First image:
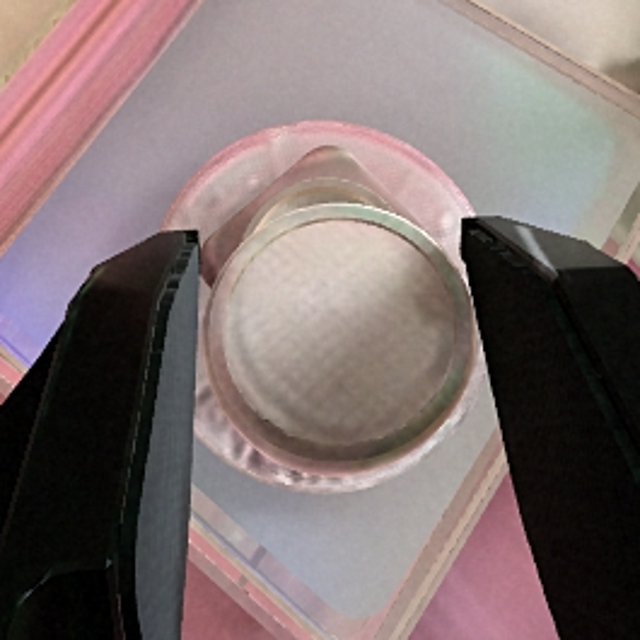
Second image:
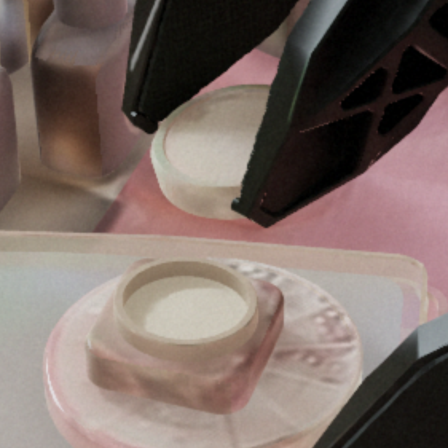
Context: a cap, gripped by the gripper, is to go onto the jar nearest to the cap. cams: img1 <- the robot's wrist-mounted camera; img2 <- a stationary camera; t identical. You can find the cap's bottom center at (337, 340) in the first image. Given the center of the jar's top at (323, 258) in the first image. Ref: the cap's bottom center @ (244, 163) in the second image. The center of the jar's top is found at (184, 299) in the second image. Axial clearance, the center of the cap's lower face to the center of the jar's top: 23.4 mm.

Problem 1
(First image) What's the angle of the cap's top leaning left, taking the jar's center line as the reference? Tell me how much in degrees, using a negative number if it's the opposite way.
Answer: -2.5
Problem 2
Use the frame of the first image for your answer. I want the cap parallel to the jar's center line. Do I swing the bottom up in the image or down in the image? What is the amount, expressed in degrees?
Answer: up, 10.7 degrees
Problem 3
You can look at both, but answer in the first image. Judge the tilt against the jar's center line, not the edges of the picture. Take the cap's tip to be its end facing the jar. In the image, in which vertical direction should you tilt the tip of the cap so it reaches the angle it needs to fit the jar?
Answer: Up
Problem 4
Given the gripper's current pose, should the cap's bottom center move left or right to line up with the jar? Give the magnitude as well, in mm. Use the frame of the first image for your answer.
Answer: left, 1.6 mm
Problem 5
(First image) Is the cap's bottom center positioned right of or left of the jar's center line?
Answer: right
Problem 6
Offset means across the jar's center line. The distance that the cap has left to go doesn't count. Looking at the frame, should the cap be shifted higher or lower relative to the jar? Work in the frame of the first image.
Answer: Higher
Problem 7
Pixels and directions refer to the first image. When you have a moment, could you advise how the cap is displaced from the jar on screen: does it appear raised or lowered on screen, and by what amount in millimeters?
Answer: Lowered, 13.5 mm
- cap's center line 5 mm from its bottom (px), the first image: (340, 327)
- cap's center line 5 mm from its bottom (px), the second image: (238, 140)
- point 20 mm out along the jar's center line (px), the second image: (181, 207)
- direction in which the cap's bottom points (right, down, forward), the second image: [0.17, 0.73, 0.66]
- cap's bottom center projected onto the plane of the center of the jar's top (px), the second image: (246, 270)
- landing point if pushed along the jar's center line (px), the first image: (335, 353)
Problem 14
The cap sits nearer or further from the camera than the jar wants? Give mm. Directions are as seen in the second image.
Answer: Further, 7.8 mm.
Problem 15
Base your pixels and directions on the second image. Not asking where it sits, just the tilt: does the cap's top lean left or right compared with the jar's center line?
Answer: left
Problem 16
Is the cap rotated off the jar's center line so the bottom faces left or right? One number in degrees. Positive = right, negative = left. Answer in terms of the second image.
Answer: 10.6
